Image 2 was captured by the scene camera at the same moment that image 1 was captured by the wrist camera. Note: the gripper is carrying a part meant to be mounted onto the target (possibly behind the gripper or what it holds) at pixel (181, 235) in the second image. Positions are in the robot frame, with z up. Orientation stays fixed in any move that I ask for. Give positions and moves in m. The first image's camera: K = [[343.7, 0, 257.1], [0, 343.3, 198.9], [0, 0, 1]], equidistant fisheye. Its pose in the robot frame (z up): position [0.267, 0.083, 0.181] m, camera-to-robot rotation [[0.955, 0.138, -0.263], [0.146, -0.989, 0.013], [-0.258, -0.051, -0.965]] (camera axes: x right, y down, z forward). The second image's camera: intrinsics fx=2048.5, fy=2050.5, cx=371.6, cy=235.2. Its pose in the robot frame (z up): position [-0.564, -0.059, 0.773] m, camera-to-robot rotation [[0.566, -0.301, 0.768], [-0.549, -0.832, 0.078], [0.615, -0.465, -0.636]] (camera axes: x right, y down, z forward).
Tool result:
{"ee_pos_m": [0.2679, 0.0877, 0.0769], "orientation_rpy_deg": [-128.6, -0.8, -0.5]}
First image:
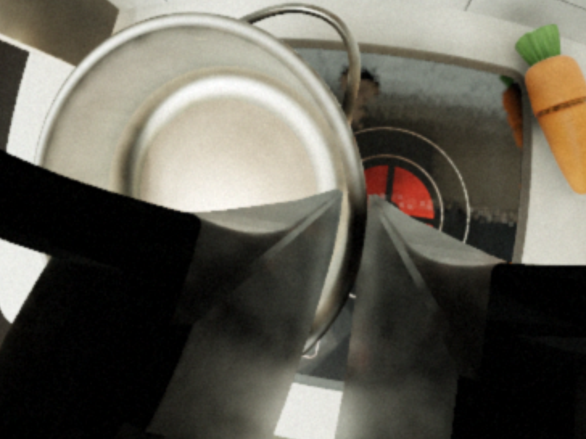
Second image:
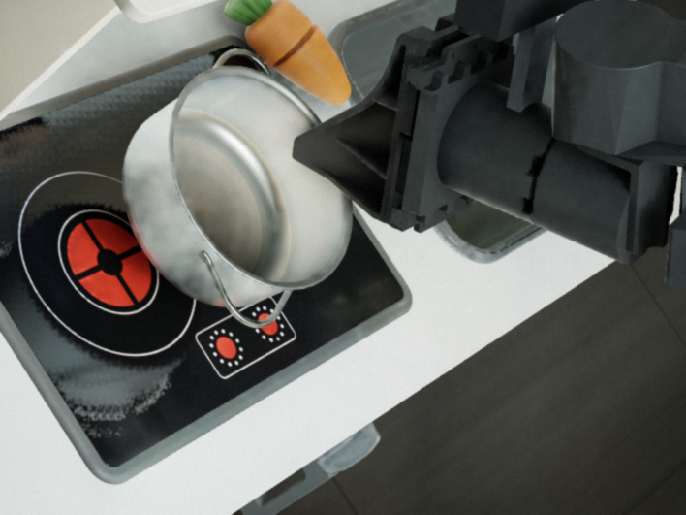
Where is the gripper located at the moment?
[0.2679, 0.0877, 0.0769]
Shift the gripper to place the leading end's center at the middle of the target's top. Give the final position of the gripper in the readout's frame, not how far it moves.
[0.2861, 0.0879, 0.0386]
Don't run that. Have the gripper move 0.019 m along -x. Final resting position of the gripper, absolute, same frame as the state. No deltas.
[0.2489, 0.0877, 0.0769]
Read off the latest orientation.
[-128.6, -0.8, -0.5]
